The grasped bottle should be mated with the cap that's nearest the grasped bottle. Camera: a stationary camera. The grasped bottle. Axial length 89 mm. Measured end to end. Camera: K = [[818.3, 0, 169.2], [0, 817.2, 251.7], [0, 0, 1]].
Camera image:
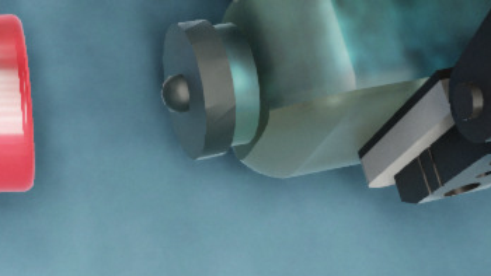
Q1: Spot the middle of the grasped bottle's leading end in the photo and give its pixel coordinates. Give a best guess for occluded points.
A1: (161, 96)
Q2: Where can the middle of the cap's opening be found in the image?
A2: (26, 104)
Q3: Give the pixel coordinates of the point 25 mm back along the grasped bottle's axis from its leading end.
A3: (295, 74)
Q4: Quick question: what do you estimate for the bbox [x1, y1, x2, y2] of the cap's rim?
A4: [19, 26, 34, 179]
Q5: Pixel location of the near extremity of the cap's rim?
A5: (31, 103)
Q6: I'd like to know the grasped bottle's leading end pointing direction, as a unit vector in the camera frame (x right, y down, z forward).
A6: [-0.95, 0.20, -0.23]
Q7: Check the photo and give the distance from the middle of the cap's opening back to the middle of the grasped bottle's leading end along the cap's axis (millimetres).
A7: 23.1
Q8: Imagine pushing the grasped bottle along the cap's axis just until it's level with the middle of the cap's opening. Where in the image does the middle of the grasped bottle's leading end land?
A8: (26, 102)
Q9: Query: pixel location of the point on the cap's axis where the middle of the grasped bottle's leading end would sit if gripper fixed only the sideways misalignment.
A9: (162, 97)
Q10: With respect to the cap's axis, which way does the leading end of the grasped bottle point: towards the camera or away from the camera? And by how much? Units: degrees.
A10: 2.0 degrees towards
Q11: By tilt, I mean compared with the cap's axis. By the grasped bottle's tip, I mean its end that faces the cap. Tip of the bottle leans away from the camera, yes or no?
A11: No
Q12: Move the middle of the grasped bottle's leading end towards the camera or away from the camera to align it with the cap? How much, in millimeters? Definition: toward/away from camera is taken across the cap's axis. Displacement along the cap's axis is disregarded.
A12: Hard to tell from this view: probably between 8.0 mm towards and 9.0 mm away. I'd look again from closer, or from another side.
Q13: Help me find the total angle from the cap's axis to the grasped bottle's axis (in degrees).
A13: 6.6
